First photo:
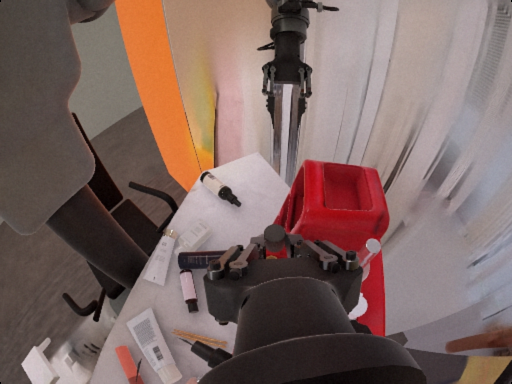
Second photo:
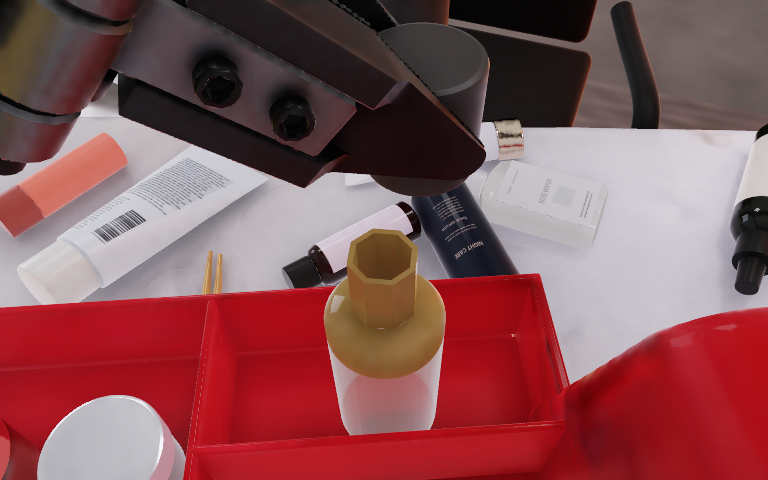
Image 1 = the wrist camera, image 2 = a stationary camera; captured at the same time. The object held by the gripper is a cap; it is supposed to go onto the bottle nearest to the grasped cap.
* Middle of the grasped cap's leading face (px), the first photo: [274, 243]
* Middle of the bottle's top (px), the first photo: [271, 262]
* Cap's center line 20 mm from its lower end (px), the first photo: [274, 234]
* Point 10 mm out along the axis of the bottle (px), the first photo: [271, 258]
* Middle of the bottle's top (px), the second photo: [382, 255]
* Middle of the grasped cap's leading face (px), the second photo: [418, 158]
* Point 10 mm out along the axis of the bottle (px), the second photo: [381, 228]
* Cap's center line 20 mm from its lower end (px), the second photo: [423, 70]
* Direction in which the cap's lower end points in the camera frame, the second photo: [0.01, 0.64, 0.77]
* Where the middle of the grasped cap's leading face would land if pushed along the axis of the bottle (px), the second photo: [415, 259]
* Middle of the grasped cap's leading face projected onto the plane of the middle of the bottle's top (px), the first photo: [273, 256]

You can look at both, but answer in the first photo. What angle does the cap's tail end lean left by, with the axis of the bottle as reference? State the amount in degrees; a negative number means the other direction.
0.9

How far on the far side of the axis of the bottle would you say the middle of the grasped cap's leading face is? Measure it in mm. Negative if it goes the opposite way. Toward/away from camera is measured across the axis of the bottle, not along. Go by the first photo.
7.5

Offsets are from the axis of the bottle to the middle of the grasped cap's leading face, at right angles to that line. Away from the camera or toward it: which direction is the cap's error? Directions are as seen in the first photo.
Away from the camera.

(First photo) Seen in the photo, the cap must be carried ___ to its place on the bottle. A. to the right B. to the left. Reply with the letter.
B
